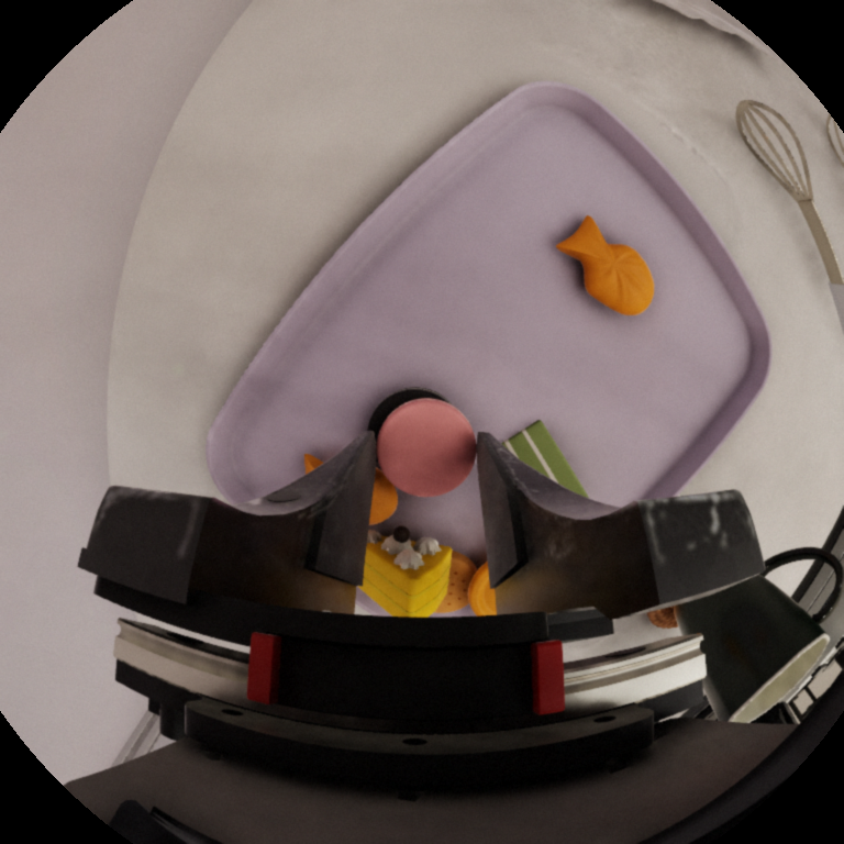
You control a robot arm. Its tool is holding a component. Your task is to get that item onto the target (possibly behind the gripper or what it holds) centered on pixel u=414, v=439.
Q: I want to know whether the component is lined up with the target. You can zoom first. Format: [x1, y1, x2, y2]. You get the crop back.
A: [330, 360, 530, 560]
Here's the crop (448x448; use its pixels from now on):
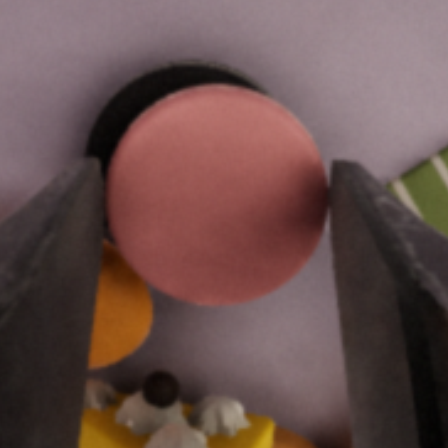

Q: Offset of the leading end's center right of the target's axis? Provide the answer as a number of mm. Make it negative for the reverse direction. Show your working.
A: Leading end at (217, 189), target at (189, 175)
Gap along the axis ≈ 5.2 mm
Pushed straight on, it lands at (218, 181)
Its miss has a component of 29.4 px right
Scale that way ≈ 4.67 px/mm
Offset = 29.4 / 4.67 = 6.3 mm
Answer: 6.3

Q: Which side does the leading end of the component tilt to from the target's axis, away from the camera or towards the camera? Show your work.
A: If it were straight, the component would be seen about 19° from end-on
It's seen about 15° from end-on
Its rear end leans 19 - 15 = 4° towards the camera, so its leading end points away from the camera
Answer: Away

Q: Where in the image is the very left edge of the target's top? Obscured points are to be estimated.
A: (83, 154)

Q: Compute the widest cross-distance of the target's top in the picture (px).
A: 217

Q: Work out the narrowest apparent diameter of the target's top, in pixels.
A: 202

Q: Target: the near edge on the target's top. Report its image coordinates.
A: (209, 70)

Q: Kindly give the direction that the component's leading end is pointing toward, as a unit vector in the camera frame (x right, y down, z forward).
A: [0.03, -0.20, 0.98]

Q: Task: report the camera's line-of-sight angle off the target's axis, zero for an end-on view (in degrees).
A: 19
